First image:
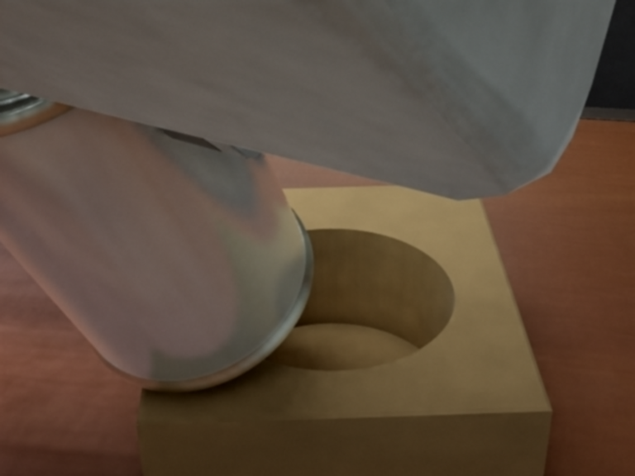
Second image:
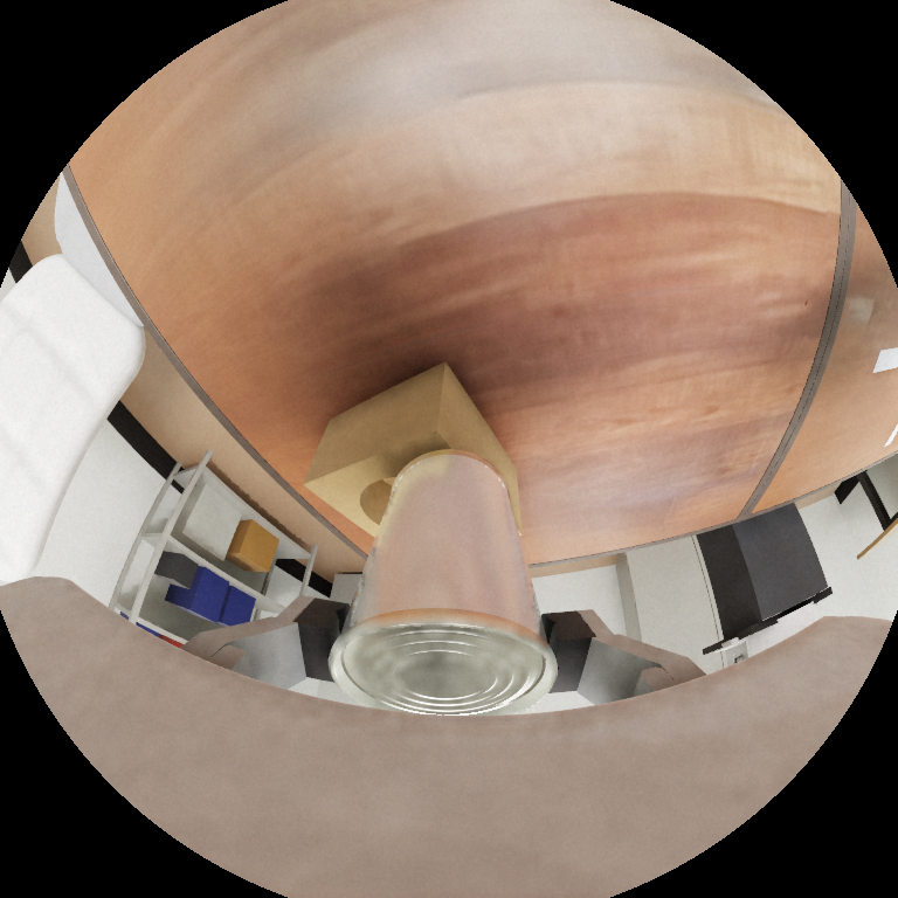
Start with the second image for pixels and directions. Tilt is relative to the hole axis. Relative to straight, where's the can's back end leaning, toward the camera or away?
It's leaning toward the camera.

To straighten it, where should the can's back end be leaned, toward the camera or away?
It should be leaned away from the camera.

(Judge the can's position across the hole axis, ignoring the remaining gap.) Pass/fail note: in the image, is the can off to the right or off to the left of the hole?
Off to the right

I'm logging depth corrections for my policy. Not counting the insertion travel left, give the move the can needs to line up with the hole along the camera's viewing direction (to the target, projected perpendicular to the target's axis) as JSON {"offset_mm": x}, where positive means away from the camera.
{"offset_mm": 28}

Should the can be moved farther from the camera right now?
Yes

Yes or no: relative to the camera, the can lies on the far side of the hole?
No
